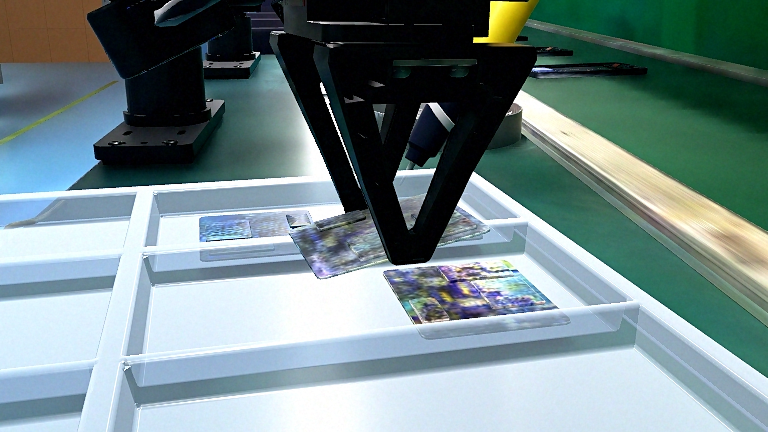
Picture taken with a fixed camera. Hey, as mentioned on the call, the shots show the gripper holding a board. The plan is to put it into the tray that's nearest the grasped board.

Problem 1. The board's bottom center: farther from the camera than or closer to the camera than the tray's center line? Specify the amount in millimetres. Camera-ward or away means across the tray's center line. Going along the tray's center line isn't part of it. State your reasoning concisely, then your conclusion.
Bottom at [383, 232], tray at [368, 274]
Gap along the axis ≈ 14.5 mm
Pushed straight in, it lands at [383, 266]
Its miss has a component of 7.5 px farther from the camera
Scale that way ≈ 0.97 px/mm
Offset = 7.5 / 0.97 = 7.7 mm
Answer: farther, 7.7 mm
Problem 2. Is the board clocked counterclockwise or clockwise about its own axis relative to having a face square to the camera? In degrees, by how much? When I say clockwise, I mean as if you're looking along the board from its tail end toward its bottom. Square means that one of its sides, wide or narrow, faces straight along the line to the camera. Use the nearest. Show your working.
Across its bottom, its midline runs from [301, 254] to [462, 210]
Square to the camera, that would run from [300, 247] to [467, 216]
So it's rolled about 14° counterclockwise
Answer: counterclockwise, 14°
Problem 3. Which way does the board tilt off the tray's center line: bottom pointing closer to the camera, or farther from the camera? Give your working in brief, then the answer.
Bottom at [383, 232]
10 mm back along its center line: [379, 208]
If it were straight, that would be at [384, 207]
The difference has a component of 0.2 px closer to the camera
At about 0.77 px/mm, that's 0.2 / 0.77 = 0.3 mm
Its tail end leans asin(0.3 / 10) = 2° that way, so its bottom points farther from the camera
Answer: farther
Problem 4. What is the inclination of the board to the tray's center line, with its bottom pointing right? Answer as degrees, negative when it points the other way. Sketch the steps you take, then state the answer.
Bottom at [383, 232]
10 mm back along its center line: [379, 208]
If it were straight, that would be at [384, 207]
The difference has a component of 4.5 px left
At about 2.61 px/mm, that's 4.5 / 2.61 = 1.7 mm
Its tail end leans asin(1.7 / 10) = 10° that way, so its bottom points right
Answer: 10
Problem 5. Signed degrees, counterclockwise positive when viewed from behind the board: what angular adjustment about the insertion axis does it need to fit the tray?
-4
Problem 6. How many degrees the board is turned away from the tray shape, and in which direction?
4° counterclockwise
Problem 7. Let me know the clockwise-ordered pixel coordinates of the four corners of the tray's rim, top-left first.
[141, 252], [528, 221], [634, 300], [122, 355]
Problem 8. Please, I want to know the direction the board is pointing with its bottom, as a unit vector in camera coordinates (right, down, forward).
[0.17, 0.93, 0.33]
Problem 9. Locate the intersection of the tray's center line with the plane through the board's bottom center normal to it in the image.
[368, 238]
